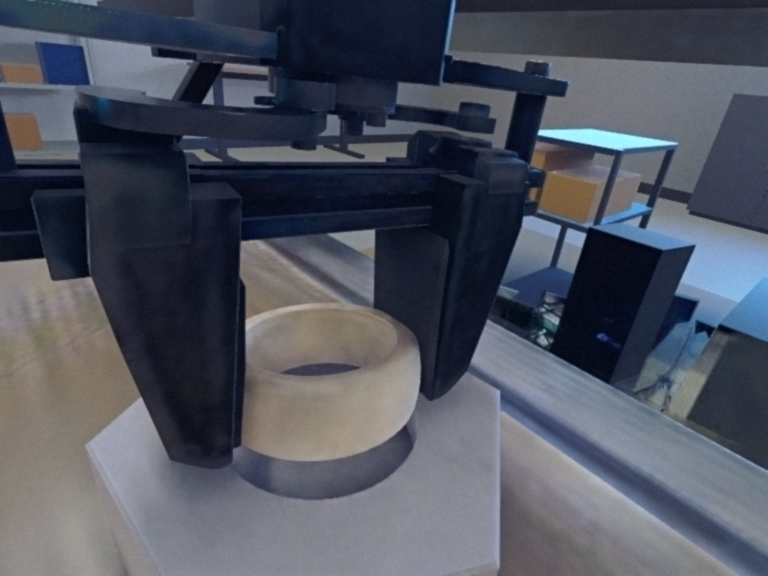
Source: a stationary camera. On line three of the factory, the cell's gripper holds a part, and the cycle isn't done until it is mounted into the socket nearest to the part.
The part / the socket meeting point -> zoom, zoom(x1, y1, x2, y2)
zoom(80, 196, 460, 576)
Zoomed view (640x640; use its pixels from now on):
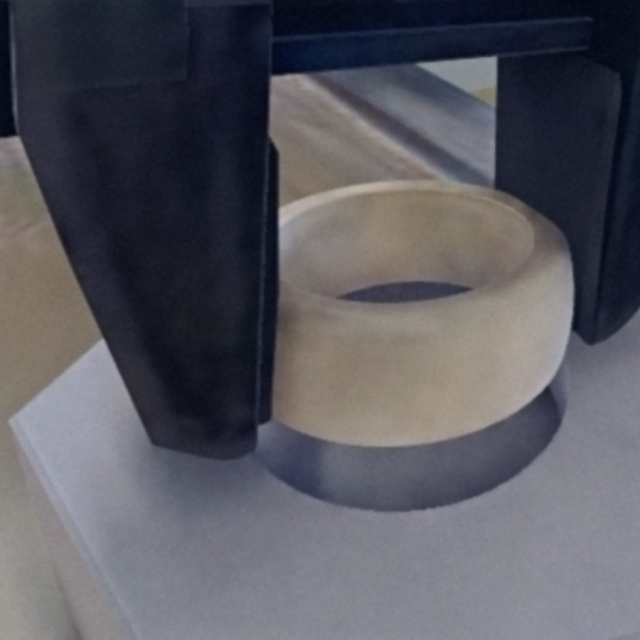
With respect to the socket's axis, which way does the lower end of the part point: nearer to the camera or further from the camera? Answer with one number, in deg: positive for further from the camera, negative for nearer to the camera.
-8
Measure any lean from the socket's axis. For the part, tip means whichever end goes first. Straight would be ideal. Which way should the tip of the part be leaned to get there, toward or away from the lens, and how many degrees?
Away from the lens, 8°
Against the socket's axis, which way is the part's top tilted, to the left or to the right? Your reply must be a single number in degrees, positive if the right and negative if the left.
-4
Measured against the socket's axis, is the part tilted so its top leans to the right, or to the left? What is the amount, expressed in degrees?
4° left
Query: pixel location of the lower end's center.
[407, 342]
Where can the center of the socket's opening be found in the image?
[405, 365]
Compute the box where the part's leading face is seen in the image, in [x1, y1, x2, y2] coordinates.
[239, 269, 564, 453]
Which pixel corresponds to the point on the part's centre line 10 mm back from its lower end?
[404, 274]
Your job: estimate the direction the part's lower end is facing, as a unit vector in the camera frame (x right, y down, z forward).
[-0.01, 0.95, 0.32]
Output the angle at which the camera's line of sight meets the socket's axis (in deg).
47
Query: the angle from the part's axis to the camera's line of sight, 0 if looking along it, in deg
57
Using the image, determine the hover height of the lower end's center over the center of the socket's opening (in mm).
3.9
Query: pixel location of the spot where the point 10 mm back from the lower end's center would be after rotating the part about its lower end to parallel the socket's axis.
[409, 280]
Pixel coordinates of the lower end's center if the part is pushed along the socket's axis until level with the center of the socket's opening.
[406, 365]
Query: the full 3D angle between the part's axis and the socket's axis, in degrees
9
